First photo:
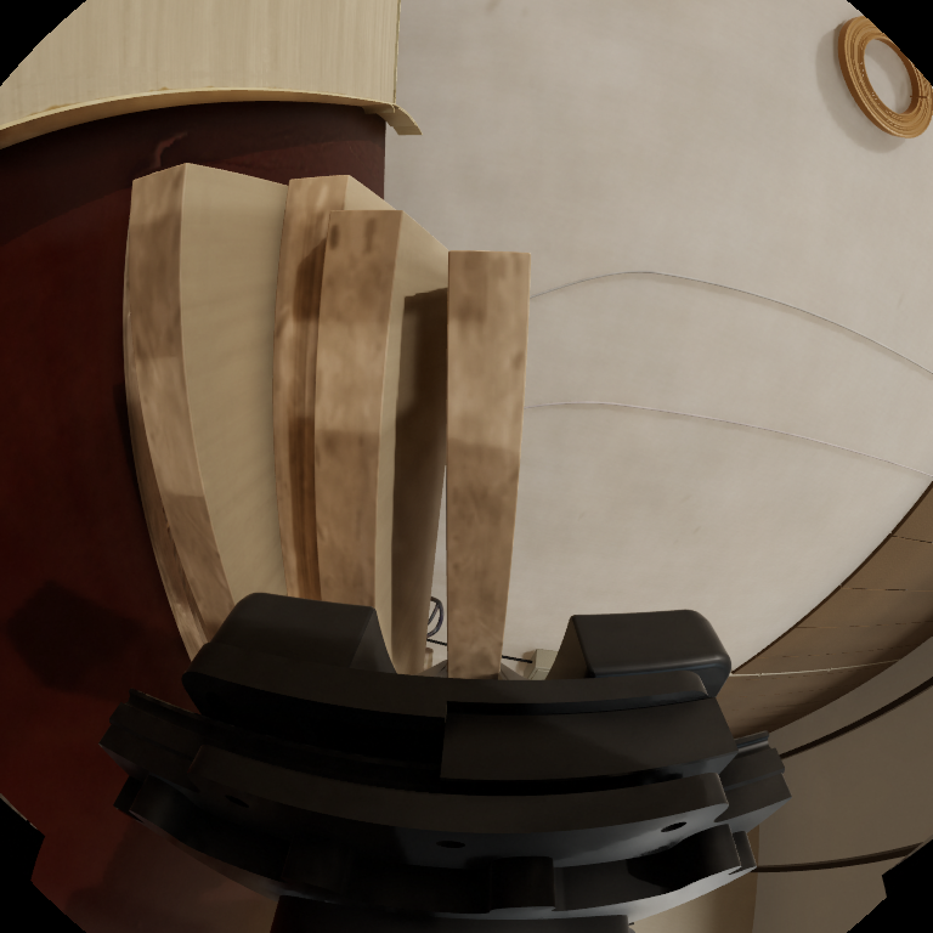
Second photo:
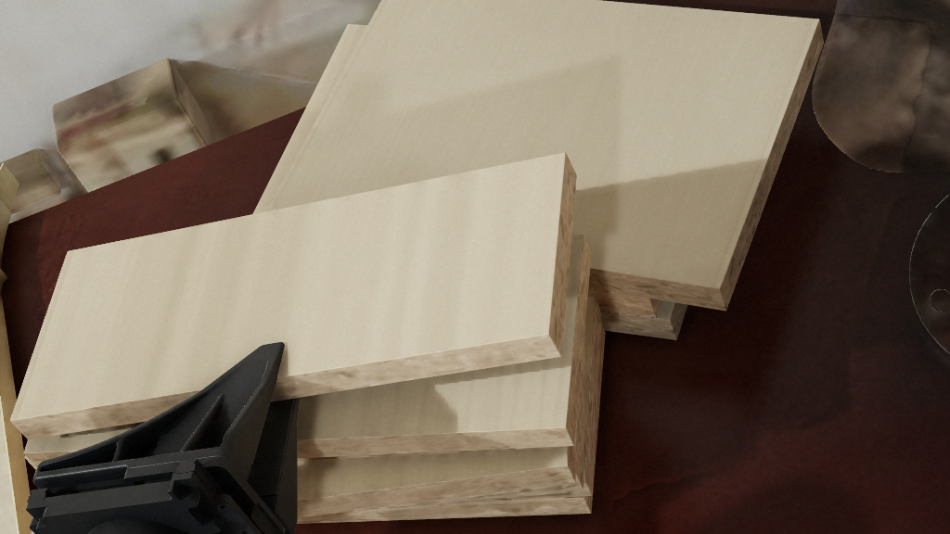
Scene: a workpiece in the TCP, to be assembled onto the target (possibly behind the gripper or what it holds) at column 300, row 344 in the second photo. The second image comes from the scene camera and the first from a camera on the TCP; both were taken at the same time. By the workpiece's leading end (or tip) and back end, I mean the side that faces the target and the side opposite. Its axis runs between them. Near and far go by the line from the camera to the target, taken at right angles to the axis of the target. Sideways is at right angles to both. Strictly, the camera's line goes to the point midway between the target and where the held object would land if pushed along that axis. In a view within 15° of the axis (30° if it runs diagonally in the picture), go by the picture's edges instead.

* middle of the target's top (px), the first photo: (413, 599)
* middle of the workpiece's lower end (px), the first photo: (459, 607)
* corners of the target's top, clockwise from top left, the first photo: (403, 207), (470, 268), (421, 692), (383, 824)
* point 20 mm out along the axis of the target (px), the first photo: (458, 608)
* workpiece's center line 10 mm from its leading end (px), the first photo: (481, 608)
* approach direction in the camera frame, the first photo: [-0.98, -0.16, 0.08]
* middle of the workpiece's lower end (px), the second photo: (298, 309)
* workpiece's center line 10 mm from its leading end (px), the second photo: (289, 296)
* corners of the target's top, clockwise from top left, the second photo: (77, 274), (585, 233), (566, 428), (22, 454)
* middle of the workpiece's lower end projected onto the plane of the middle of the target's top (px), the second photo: (312, 332)
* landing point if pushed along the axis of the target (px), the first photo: (416, 598)

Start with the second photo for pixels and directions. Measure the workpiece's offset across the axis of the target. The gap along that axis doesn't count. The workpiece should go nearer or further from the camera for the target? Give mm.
Nearer, 2.6 mm.

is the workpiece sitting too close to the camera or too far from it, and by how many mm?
too far from the camera, 2.6 mm

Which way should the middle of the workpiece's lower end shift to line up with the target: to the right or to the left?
left

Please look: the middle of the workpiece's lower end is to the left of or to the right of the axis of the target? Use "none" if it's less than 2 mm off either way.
right

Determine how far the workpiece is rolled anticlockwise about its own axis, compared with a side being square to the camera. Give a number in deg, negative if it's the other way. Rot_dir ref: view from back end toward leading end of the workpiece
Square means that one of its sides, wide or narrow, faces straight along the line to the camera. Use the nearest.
-36

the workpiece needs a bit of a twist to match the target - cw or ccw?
cw

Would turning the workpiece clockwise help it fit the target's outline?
Yes.

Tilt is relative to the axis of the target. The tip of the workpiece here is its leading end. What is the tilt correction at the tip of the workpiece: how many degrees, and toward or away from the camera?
7° away from the camera
